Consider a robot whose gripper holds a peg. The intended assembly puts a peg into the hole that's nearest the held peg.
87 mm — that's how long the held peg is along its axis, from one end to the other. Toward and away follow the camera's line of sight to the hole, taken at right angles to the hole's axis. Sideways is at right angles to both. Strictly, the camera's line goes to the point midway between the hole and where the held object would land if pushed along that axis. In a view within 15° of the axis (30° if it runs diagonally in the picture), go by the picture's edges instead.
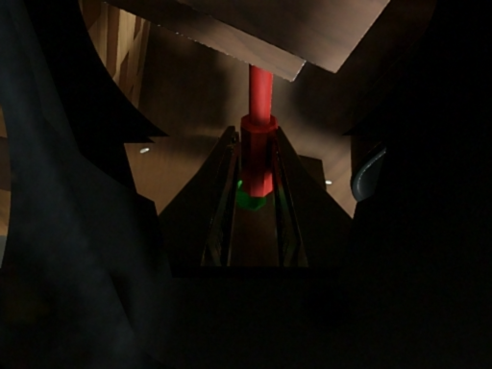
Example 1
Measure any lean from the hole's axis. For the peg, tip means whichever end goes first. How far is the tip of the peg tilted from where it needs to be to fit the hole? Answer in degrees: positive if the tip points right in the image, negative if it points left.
+17°

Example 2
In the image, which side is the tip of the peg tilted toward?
Right

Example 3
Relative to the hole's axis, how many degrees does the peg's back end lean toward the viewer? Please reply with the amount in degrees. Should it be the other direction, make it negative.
-2
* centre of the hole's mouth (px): (248, 193)
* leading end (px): (256, 186)
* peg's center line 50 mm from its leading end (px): (260, 85)
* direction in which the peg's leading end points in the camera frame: [0.00, 0.71, 0.71]
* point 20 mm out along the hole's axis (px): (260, 168)
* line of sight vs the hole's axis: 38°
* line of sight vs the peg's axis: 45°
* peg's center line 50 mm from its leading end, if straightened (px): (299, 100)
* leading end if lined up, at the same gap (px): (252, 185)
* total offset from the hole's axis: 2 mm
